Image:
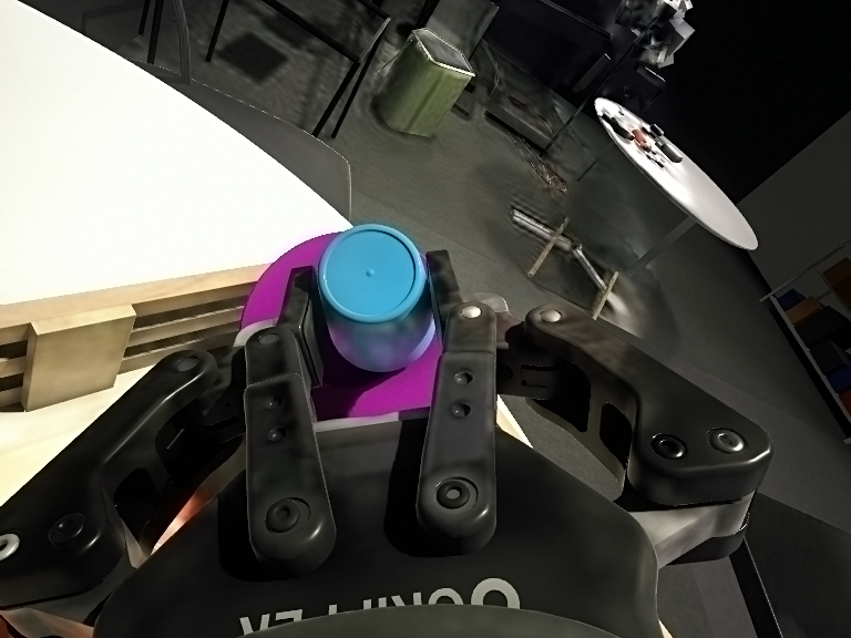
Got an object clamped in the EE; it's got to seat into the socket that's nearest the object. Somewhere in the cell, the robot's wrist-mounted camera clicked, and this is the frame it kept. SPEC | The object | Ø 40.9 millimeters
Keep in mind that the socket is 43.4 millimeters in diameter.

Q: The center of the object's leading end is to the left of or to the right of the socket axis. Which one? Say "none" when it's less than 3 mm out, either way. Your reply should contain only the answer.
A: right
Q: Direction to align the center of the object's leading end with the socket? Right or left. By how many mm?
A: 13.2 mm left
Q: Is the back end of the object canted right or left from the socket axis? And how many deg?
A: 1° left
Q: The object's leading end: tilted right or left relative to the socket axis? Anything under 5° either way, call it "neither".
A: neither
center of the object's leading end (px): (382, 319)
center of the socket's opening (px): (350, 331)
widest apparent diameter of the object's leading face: 108 px
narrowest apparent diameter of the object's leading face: 103 px
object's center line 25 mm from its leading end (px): (377, 300)
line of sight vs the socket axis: 16°
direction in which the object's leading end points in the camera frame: [-0.01, 0.25, 0.97]
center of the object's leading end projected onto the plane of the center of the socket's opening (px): (382, 321)
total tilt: 1°
